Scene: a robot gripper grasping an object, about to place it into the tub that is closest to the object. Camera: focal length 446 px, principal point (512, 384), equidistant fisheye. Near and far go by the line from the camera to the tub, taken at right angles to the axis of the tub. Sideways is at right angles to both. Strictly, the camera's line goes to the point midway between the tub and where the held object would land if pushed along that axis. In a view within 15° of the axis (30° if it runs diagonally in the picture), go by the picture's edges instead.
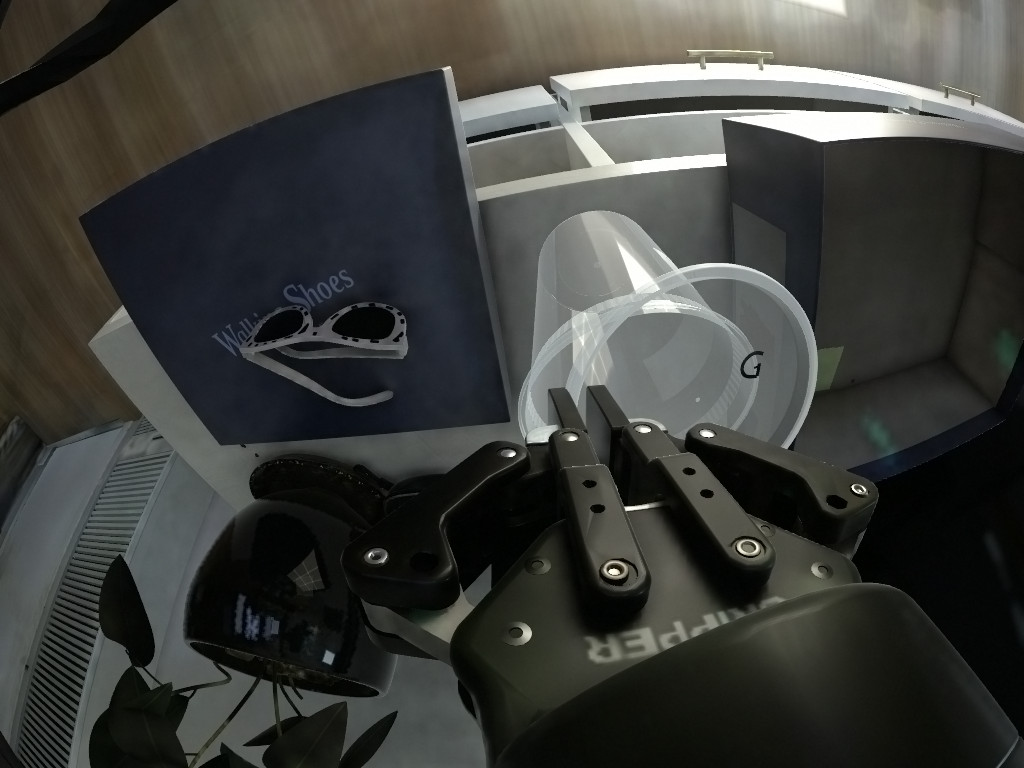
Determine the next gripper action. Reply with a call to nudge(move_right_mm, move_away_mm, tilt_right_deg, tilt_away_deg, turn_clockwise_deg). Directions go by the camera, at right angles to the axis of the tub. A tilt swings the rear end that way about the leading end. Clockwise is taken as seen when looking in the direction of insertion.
nudge(-24.5, 13.8, -9, 13, 0)
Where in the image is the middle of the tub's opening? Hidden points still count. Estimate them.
(643, 410)
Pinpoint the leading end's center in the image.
(697, 399)
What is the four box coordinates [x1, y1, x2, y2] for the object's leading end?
[576, 277, 797, 495]
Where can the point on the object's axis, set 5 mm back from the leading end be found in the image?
(702, 405)
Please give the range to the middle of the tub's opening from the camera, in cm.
21.2 cm
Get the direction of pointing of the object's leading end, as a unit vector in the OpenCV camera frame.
[-0.05, -0.46, 0.89]
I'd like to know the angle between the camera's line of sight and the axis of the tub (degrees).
49 degrees
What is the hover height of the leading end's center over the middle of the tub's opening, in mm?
17 mm
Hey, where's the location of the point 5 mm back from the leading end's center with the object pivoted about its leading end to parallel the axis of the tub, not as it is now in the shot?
(700, 407)
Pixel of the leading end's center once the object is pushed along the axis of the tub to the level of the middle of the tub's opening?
(685, 372)
